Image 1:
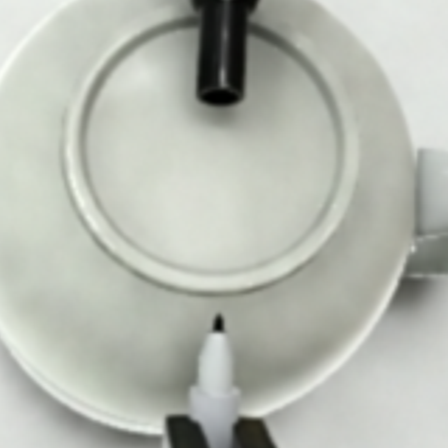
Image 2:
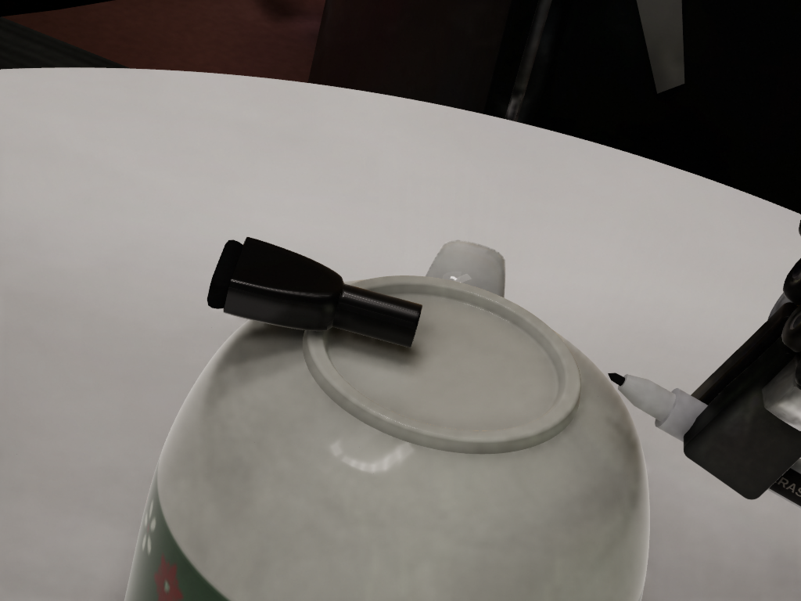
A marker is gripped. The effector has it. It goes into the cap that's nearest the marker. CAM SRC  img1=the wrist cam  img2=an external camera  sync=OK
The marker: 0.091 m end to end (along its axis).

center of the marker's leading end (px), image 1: (219, 312)
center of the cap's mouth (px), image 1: (220, 97)
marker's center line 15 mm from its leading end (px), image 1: (215, 385)
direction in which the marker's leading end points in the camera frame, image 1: [0.03, -0.97, -0.23]
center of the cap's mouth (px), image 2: (416, 326)
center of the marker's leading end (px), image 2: (607, 373)
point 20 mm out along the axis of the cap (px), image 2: (502, 350)
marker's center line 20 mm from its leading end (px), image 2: (682, 416)
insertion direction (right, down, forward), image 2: [-0.96, -0.26, 0.02]
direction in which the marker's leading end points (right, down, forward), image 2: [-0.85, -0.49, -0.19]
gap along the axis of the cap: 44.2 mm
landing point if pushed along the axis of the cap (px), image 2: (418, 321)
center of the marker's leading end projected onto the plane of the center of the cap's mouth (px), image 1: (229, 97)

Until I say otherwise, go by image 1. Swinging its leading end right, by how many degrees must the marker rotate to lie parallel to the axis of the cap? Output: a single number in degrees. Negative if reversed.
0

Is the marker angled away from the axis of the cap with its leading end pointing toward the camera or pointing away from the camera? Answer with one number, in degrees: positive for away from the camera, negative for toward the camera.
-19

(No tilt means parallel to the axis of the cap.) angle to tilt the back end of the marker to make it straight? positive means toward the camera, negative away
+19°

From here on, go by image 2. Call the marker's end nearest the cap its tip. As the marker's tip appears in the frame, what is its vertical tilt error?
Tip tilted up

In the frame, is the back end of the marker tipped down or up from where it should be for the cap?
down
